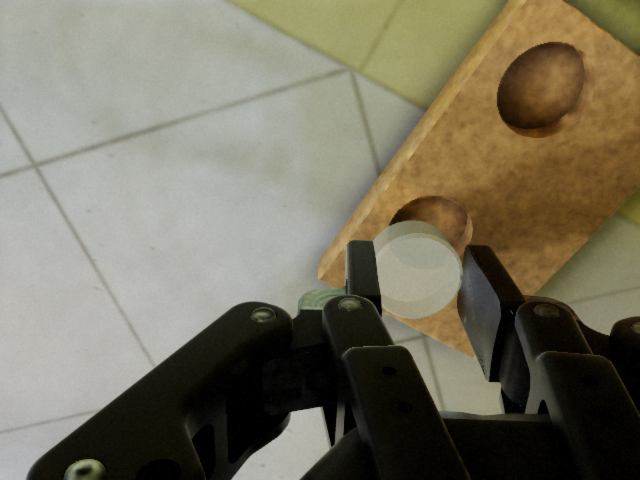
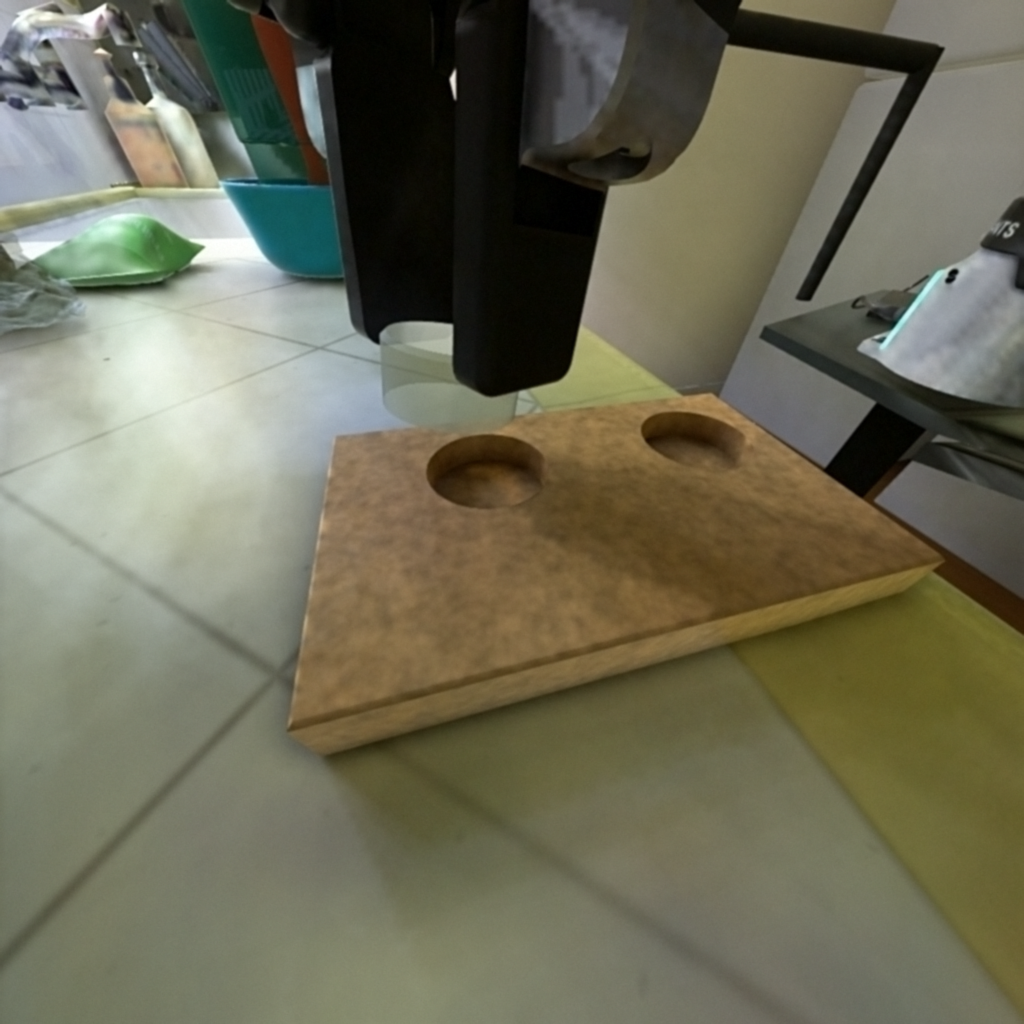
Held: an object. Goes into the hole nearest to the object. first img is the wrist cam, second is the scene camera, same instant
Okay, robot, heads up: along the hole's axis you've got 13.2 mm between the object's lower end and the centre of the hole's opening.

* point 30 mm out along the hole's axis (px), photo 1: (446, 286)
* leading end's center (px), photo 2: (451, 405)
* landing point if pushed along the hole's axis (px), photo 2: (456, 456)
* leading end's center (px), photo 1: (409, 262)
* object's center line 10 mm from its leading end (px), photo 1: (414, 274)
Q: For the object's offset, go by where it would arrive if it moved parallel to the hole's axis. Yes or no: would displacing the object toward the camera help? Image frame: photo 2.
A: Yes
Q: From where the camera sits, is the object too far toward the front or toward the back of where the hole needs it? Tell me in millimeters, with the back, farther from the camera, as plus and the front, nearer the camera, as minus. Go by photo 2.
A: +4.6 mm
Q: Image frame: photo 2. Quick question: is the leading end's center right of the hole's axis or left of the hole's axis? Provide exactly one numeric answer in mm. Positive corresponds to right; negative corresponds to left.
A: -7.1
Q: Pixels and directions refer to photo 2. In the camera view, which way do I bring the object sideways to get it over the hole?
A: To the right
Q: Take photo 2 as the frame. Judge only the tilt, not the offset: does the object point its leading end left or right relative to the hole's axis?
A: left
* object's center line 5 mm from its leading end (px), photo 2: (452, 380)
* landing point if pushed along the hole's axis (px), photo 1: (404, 240)
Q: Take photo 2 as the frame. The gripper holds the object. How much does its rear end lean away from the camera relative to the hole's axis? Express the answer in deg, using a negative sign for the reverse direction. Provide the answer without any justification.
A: 7
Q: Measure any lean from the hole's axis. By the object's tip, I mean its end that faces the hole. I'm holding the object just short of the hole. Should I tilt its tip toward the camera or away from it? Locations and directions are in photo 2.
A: Away from the camera.
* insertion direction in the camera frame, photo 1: [0.01, -0.50, 0.86]
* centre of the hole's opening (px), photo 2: (487, 467)
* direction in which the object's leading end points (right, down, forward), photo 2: [-0.16, 0.79, 0.59]
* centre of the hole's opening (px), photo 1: (429, 233)
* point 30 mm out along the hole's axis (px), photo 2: (483, 325)
